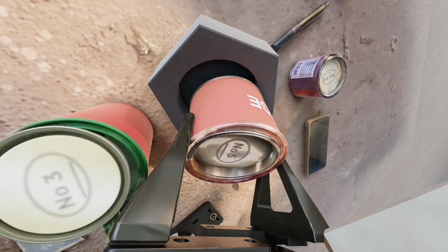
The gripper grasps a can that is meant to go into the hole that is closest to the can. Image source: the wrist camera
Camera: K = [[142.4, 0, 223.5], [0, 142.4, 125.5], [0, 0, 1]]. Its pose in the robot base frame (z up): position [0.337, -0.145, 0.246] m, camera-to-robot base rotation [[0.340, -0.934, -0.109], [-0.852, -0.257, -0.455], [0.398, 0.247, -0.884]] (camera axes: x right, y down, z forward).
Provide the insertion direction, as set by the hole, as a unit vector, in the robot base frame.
[0.57, -0.06, -0.82]
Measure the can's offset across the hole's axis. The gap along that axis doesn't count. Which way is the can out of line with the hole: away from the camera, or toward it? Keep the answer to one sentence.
It is out of line away from the camera.
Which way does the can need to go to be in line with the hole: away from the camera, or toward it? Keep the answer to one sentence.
It needs to go toward the camera.
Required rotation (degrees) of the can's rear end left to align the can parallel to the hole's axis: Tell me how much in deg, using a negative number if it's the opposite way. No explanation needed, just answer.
-1
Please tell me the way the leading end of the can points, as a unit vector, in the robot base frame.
[0.55, -0.10, -0.83]
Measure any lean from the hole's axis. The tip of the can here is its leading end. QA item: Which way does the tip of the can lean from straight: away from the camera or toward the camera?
The tip leans 3° away from the camera.
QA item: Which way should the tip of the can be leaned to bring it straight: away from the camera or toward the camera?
The tip should be leaned 3° toward the camera.
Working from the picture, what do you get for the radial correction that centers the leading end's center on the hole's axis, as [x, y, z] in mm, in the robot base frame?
[4.8, 12.8, 2.5]
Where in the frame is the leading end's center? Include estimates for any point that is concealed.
(226, 110)
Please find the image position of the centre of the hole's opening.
(218, 101)
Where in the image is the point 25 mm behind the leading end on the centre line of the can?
(228, 126)
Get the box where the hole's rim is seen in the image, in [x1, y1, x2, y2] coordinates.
[176, 59, 259, 129]
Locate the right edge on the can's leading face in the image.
(263, 106)
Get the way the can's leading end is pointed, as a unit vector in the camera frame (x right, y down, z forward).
[-0.06, -0.69, 0.72]
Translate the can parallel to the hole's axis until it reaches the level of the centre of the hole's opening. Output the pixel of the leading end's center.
(226, 109)
